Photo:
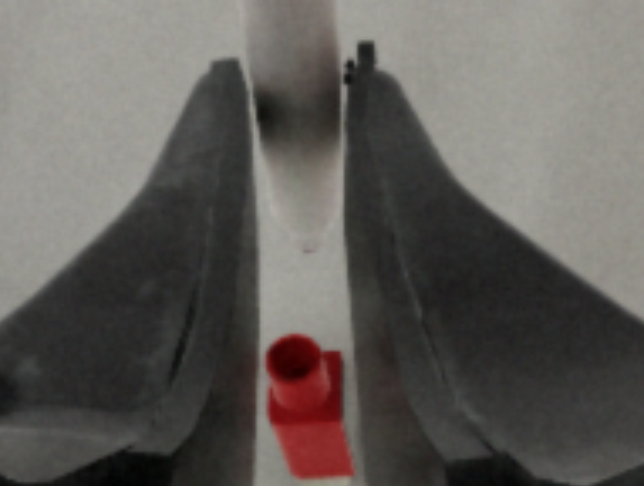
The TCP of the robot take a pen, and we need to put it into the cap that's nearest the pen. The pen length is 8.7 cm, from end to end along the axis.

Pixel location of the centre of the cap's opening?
[293, 358]
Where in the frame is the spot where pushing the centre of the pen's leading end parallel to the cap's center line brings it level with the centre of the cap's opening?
[334, 347]
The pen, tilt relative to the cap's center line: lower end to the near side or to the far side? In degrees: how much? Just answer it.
Far side, 13°
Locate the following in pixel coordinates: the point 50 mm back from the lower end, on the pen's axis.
[294, 72]
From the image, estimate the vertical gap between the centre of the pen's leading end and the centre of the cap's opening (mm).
30.0 mm
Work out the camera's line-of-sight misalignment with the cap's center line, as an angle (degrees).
29°
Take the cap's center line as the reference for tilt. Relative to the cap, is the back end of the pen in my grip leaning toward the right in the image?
Yes
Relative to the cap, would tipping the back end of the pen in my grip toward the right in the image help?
No
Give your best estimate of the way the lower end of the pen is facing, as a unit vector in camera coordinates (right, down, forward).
[0.05, 0.56, 0.83]
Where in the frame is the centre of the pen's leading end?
[309, 245]
